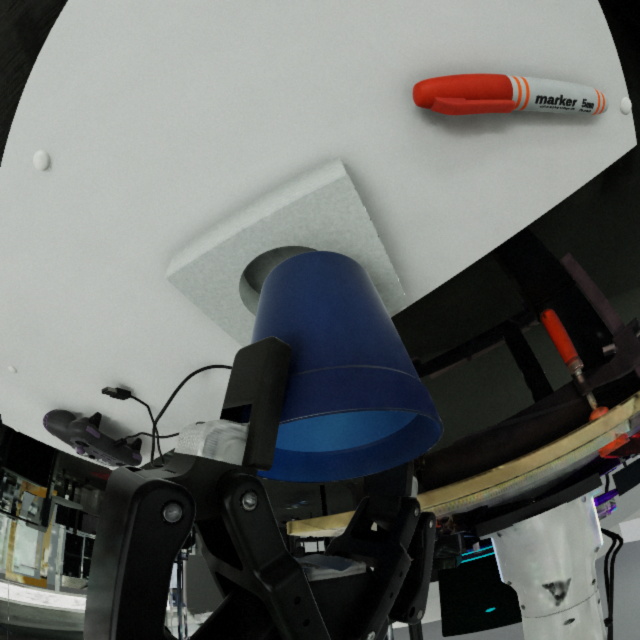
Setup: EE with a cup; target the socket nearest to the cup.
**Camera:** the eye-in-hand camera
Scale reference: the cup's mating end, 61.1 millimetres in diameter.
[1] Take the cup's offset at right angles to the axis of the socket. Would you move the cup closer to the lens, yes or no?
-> No

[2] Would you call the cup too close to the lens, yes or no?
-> Yes

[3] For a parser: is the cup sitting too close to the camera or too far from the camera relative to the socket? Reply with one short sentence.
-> It is too close to the camera.

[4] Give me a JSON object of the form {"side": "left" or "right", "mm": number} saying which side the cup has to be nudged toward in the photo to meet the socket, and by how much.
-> {"side": "left", "mm": 12.9}
